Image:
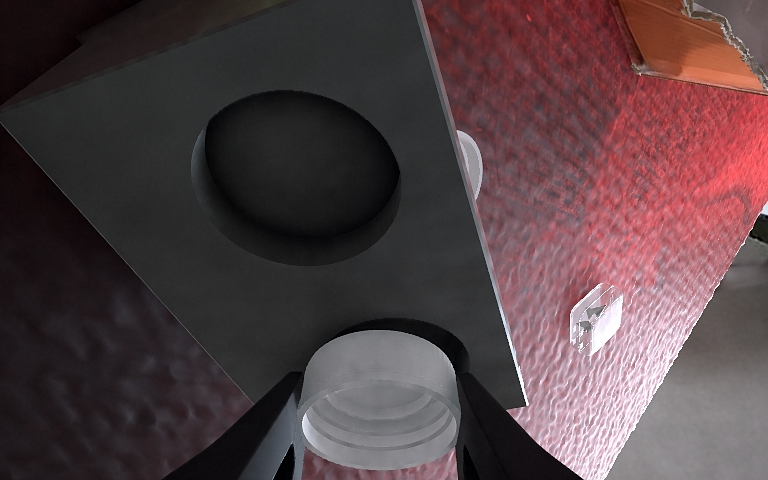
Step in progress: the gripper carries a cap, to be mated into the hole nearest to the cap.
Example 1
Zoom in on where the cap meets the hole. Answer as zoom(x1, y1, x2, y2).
zoom(260, 150, 590, 480)
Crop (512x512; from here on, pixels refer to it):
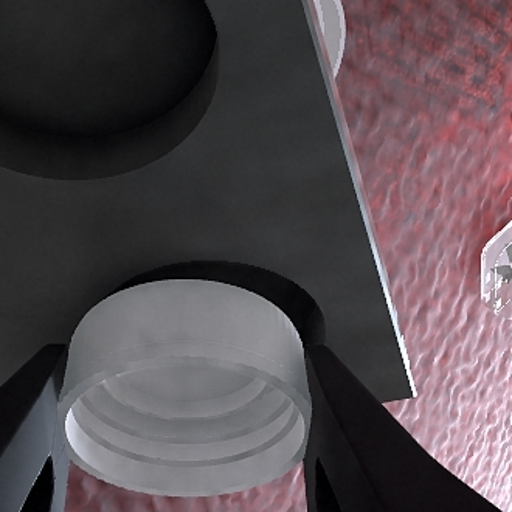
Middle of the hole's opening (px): (208, 339)
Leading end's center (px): (186, 347)
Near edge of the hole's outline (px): (208, 260)
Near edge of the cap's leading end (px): (185, 272)
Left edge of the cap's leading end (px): (73, 347)
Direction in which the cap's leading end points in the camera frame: [0.01, -0.64, 0.77]
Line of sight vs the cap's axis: 54.4 degrees
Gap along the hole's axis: 1.7 mm
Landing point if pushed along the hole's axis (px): (186, 338)
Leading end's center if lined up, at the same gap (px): (208, 348)
